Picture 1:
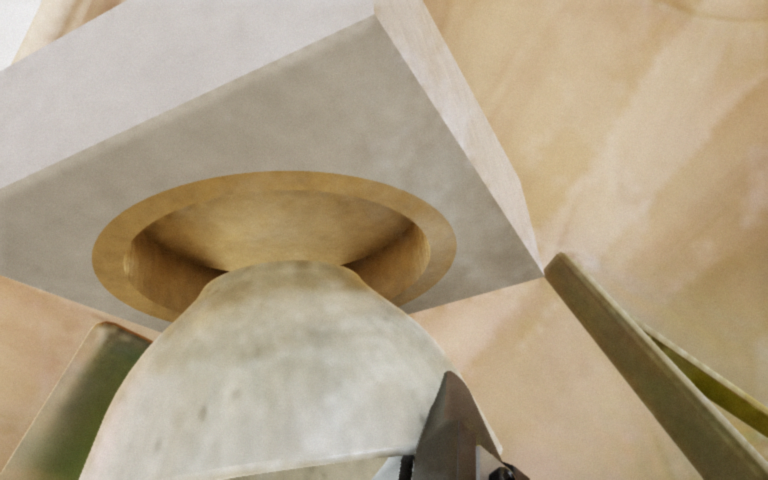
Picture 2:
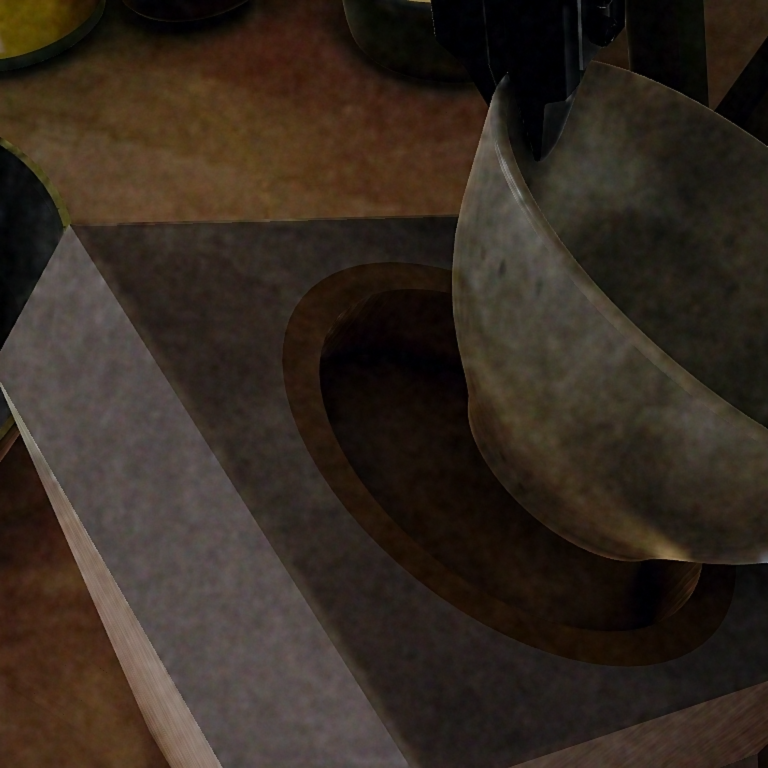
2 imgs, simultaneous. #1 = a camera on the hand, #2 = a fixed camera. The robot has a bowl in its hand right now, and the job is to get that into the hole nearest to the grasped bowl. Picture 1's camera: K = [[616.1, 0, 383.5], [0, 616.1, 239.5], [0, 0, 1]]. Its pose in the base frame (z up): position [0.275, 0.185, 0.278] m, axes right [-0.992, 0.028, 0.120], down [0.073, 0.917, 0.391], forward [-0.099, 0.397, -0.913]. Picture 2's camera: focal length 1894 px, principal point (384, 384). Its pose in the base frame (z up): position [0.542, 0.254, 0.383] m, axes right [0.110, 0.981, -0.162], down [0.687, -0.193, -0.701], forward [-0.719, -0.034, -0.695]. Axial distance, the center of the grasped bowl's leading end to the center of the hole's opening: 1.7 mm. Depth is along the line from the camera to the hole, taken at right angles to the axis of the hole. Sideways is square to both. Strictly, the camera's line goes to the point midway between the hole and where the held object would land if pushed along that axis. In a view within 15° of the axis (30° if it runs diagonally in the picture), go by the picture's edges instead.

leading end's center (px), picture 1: (283, 292)
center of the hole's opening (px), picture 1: (283, 271)
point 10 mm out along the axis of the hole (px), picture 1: (284, 302)
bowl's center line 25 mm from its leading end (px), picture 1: (289, 371)
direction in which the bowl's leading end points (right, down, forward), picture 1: [-0.14, -0.90, 0.41]
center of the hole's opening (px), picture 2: (517, 449)
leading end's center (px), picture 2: (571, 463)
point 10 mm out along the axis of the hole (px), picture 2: (544, 415)
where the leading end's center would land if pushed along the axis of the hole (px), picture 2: (566, 469)
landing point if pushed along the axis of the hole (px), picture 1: (282, 287)
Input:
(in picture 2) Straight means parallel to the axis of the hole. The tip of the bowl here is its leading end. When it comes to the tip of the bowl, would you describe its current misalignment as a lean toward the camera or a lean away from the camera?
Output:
Toward
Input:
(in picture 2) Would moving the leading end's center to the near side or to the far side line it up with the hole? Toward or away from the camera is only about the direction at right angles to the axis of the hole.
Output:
near side
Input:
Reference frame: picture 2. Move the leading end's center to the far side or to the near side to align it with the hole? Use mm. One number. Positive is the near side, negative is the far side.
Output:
5.7
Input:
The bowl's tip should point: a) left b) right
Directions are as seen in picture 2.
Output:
b
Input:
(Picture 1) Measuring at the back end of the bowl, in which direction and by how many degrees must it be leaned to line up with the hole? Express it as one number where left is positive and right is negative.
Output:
+2.1°
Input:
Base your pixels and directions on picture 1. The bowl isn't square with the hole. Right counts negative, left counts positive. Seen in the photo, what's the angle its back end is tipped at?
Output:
-2.1°
